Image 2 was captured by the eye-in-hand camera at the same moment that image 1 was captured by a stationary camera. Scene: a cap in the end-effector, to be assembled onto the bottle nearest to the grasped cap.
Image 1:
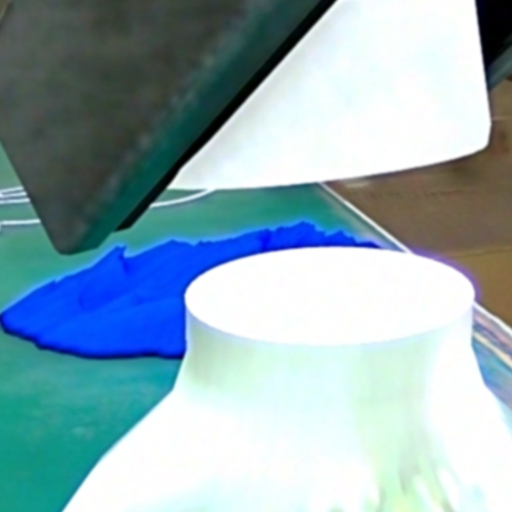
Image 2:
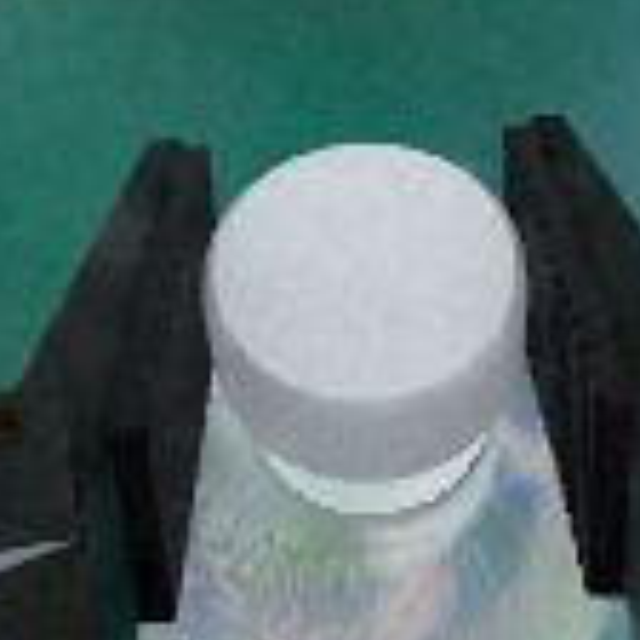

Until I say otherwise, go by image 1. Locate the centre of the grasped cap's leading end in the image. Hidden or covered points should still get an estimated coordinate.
(317, 159)
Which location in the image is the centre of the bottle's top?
(330, 290)
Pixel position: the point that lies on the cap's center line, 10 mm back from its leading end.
(306, 62)
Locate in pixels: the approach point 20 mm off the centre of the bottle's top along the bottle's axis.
(327, 101)
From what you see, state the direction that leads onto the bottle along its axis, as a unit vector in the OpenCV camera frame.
[0.00, 0.97, 0.26]
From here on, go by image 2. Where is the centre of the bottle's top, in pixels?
(371, 397)
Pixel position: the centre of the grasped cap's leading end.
(368, 344)
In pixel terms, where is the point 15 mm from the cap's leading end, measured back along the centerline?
(364, 274)
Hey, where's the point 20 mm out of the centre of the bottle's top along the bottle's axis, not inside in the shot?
(365, 338)
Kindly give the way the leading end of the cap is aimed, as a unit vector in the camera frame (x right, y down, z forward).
[0.07, 0.63, 0.77]
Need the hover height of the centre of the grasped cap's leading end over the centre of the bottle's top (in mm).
14 mm
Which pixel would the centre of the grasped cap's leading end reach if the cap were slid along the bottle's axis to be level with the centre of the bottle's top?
(372, 384)
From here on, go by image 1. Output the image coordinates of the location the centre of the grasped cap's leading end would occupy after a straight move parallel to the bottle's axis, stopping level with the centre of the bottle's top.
(319, 286)
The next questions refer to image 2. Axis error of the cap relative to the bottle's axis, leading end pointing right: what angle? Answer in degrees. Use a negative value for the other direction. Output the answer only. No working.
-1.3
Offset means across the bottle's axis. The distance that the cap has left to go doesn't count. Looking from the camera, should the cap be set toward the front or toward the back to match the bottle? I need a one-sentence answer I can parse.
It should be set toward the front.
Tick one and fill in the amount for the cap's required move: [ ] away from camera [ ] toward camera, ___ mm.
Toward camera, 2 mm
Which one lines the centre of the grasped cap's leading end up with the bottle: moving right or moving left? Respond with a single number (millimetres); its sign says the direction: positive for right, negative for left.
0
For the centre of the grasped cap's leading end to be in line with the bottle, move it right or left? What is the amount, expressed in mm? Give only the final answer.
0 mm
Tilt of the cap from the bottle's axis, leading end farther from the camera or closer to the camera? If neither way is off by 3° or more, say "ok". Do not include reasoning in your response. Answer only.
closer
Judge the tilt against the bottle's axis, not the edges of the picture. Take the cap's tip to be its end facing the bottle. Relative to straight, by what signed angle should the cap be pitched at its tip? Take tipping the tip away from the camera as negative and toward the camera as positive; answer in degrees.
-8.6°
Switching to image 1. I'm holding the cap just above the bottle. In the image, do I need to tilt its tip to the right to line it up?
No
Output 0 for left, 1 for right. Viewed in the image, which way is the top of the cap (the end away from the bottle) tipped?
0
